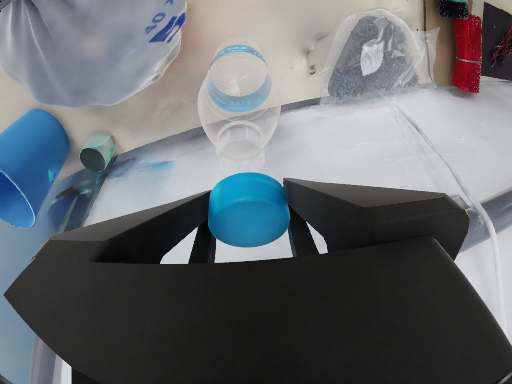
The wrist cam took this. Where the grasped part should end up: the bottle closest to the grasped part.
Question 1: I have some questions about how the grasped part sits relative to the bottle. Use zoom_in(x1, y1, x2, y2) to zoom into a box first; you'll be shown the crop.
zoom_in(160, 100, 320, 260)
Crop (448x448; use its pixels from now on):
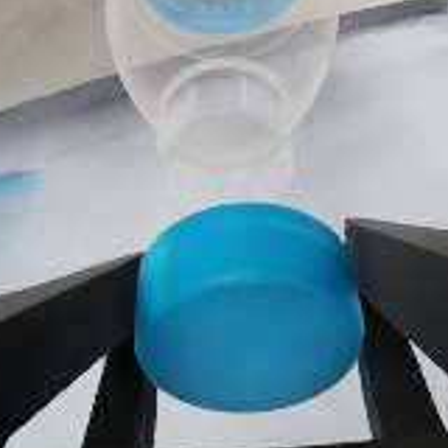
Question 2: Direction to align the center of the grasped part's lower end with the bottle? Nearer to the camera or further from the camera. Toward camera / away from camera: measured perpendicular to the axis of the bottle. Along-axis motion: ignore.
further
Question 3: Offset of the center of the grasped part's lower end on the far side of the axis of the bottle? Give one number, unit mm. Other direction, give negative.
-2.9
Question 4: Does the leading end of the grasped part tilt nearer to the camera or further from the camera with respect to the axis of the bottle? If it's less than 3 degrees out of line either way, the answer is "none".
none
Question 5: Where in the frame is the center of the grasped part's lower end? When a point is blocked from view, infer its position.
(245, 282)
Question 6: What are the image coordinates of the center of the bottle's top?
(227, 162)
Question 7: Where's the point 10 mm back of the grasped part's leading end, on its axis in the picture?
(249, 333)
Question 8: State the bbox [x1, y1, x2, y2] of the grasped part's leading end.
[138, 199, 352, 347]
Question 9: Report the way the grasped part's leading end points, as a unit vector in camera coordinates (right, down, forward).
[-0.07, -0.71, 0.71]
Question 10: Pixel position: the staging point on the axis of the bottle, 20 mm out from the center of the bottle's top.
(230, 234)
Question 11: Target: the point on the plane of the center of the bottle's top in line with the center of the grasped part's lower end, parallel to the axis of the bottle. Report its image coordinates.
(238, 150)
